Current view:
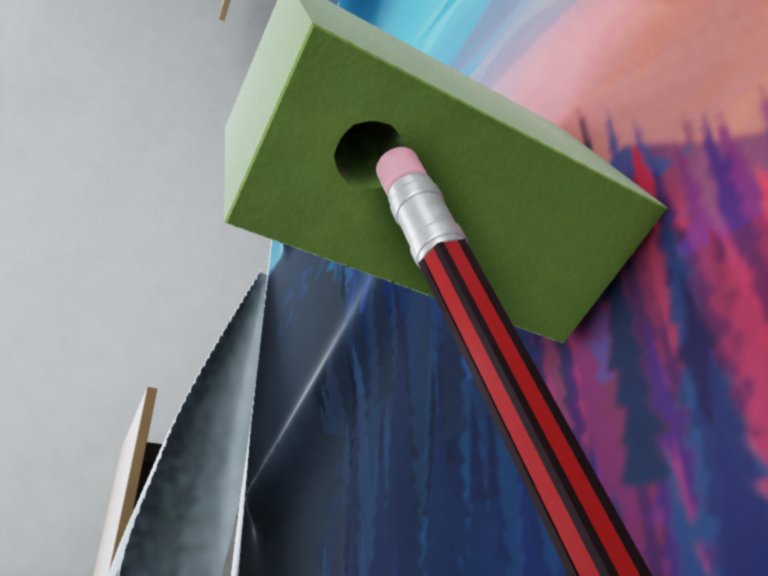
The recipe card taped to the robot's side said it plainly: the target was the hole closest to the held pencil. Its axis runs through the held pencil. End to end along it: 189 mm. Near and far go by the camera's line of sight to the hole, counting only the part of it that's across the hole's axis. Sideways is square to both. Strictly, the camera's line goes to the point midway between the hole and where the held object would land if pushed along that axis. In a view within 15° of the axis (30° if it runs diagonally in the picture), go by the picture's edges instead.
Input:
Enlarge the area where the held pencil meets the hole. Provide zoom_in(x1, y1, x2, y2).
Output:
zoom_in(280, 70, 490, 280)
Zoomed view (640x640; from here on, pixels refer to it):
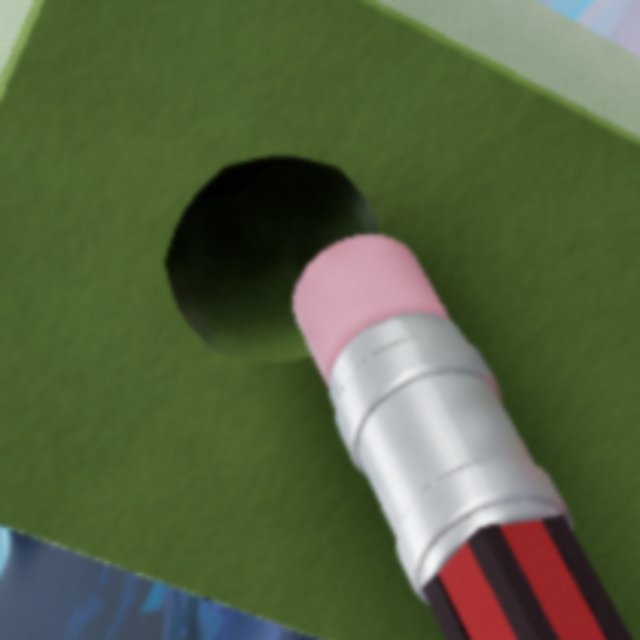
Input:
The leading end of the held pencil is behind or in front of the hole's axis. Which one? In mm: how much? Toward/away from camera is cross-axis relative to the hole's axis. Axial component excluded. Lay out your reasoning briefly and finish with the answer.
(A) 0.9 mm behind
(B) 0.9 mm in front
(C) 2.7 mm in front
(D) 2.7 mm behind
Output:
Leading end at (352, 281), hole at (276, 262)
Gap along the axis ≈ 1.0 mm
Pushed straight in, it lands at (348, 275)
Its miss has a component of 46.5 px away from the viewer
Scale that way ≈ 17.16 px/mm
Offset = 46.5 / 17.16 = 2.7 mm
Final answer: D
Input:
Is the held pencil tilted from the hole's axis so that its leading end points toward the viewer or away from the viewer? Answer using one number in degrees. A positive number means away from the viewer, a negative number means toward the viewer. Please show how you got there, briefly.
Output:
If it were straight, the held pencil would be seen about 25° from end-on
It's seen about 44° from end-on
Its tail end leans 44 - 25 = 19° away from the viewer, so its leading end points toward the viewer
Final answer: -19
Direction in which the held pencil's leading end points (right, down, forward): [-0.31, -0.74, 0.59]
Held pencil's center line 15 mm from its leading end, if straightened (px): (420, 398)
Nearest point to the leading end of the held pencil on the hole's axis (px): (280, 269)
